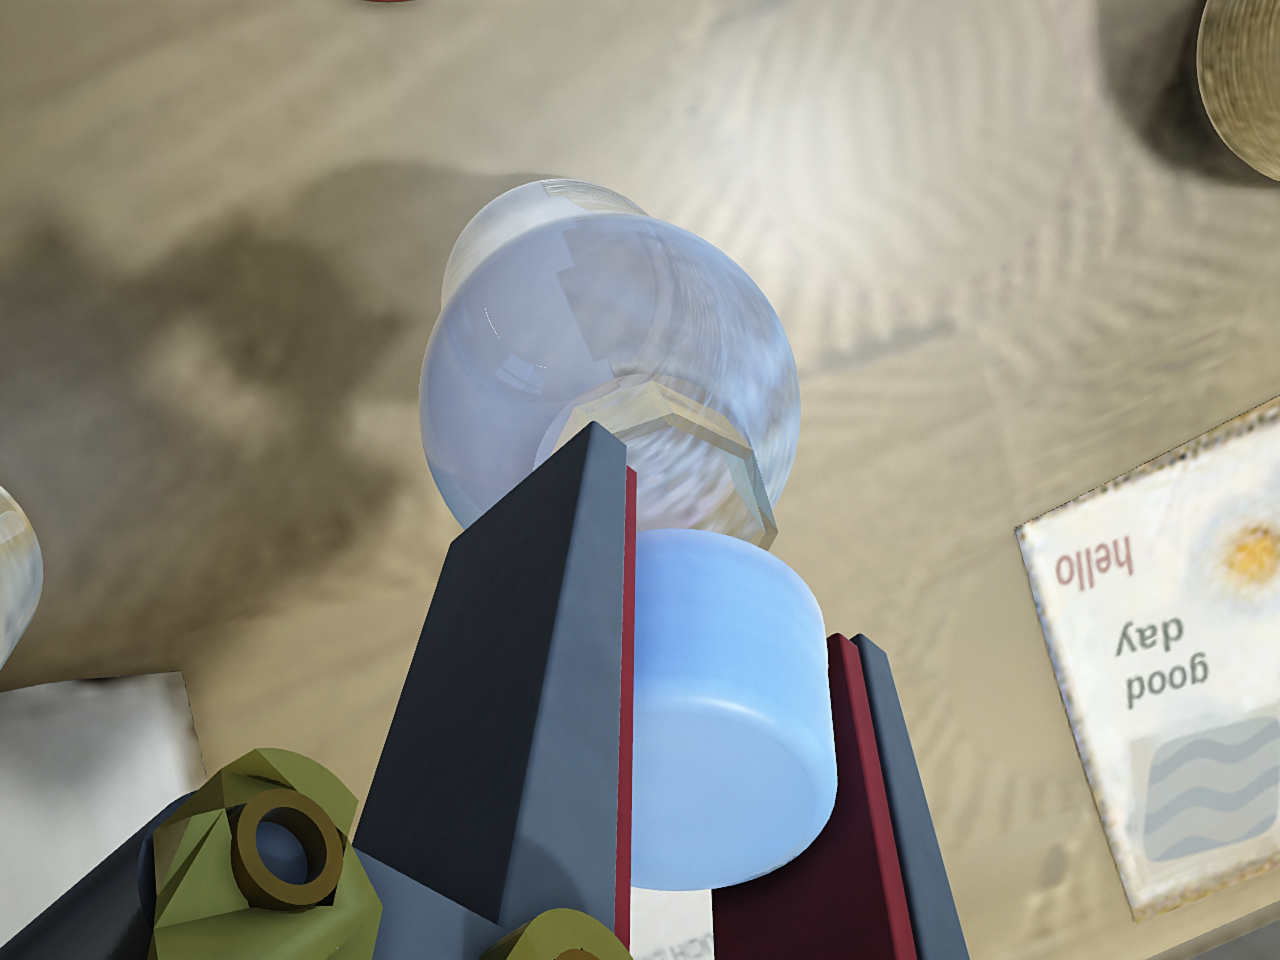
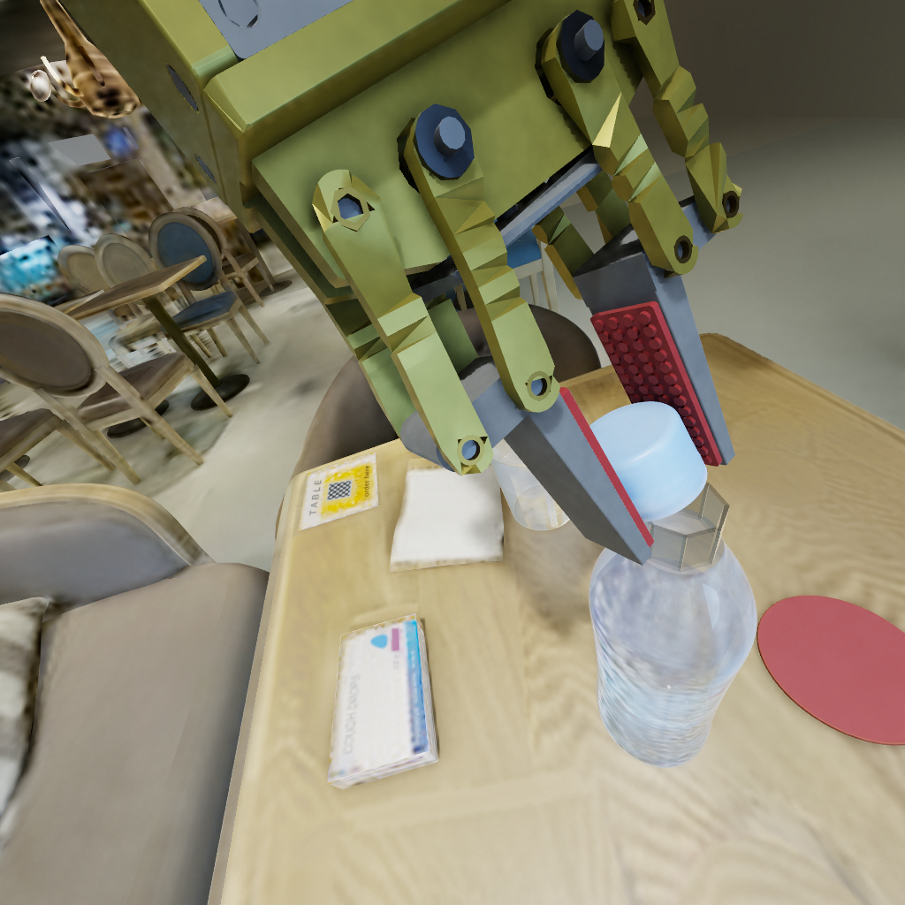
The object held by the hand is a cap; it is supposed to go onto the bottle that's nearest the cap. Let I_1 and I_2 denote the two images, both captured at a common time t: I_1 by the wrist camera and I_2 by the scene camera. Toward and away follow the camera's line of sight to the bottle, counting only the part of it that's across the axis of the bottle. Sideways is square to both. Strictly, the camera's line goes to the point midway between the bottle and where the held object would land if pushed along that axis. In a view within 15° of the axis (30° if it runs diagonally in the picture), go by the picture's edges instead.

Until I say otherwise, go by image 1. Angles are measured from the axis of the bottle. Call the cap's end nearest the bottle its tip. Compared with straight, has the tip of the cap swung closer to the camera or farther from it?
closer
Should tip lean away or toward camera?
away
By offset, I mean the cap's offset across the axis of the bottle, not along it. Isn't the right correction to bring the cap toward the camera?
Yes
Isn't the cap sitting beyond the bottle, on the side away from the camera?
Yes
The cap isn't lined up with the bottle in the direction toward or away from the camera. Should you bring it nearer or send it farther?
Nearer
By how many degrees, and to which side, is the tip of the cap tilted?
16° to the right
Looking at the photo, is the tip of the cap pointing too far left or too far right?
It's pointing too far right.
